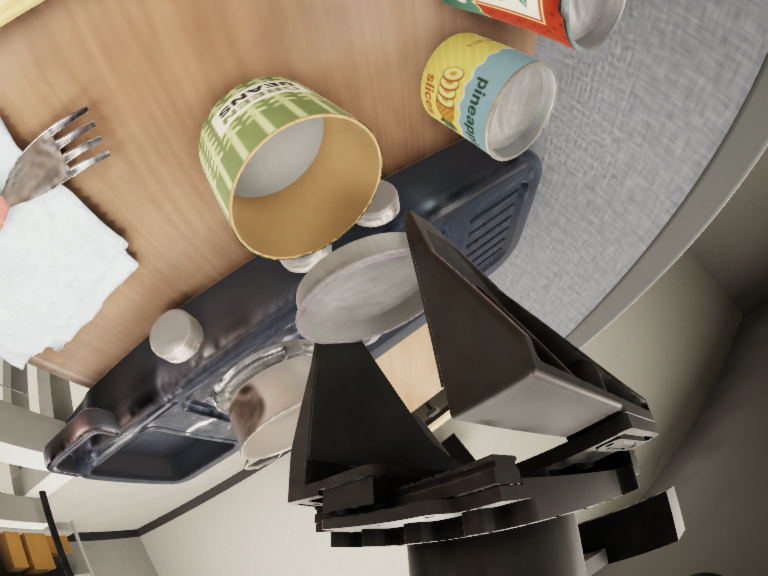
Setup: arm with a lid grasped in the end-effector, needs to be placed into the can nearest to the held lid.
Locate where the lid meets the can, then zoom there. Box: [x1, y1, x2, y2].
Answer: [60, 50, 480, 470]
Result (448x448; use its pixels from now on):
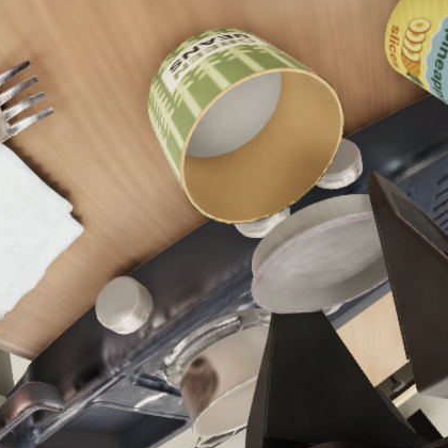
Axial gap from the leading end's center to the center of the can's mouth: 26.1 mm
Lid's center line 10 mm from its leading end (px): (337, 270)
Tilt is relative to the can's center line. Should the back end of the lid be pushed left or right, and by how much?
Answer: Right, 14°
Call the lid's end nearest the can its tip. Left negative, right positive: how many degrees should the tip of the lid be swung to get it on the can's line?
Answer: -14°
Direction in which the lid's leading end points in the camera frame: [-0.36, -0.81, 0.46]
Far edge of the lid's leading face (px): (350, 273)
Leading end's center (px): (328, 248)
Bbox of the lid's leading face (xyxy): [251, 193, 398, 288]
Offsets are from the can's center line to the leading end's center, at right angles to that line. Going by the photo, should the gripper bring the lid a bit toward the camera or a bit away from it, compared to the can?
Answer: A bit toward the camera, 31.5 mm.
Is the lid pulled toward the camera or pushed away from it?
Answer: pushed
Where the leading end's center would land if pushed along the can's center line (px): (293, 204)
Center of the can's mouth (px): (268, 153)
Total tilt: 14 degrees
